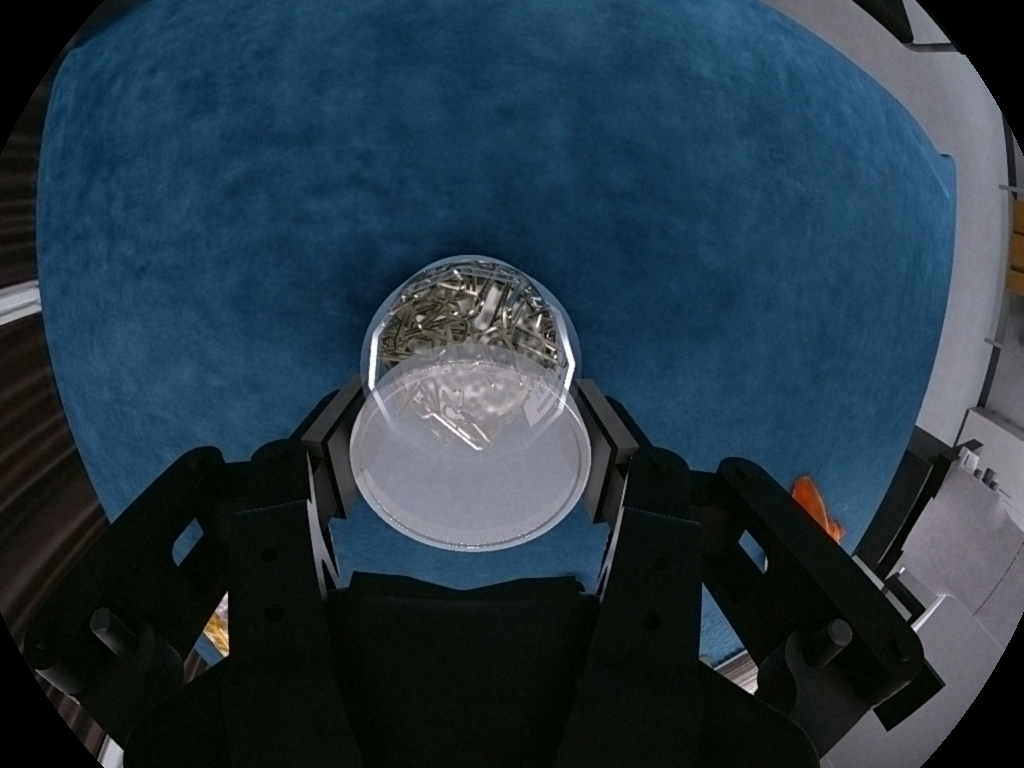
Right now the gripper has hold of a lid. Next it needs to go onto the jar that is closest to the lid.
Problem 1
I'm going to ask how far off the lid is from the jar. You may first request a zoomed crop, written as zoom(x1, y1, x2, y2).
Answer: zoom(210, 170, 700, 660)
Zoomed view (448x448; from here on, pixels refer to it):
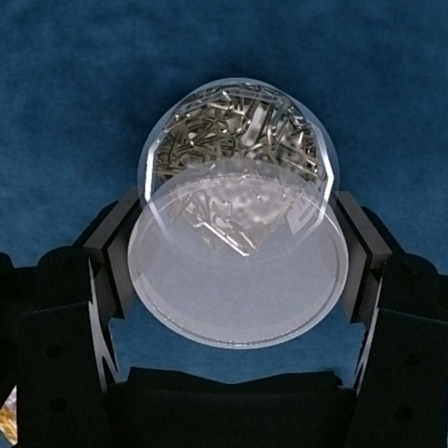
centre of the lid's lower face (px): [238, 257]
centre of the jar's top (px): [239, 187]
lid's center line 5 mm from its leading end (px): [237, 269]
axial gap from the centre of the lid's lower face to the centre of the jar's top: 4.4 mm
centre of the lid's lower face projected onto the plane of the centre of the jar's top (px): [237, 249]
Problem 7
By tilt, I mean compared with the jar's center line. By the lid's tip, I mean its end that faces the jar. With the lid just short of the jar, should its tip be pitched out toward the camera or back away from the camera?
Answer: Back away from the camera
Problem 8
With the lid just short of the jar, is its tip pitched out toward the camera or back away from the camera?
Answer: Out toward the camera
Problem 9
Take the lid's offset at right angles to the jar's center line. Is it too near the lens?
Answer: No
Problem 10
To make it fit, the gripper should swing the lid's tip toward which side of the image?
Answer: Left
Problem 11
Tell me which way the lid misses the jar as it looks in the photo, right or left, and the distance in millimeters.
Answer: Left, 1.6 millimeters
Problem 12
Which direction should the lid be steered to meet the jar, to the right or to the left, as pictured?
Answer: It should be steered to the right.
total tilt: 6°
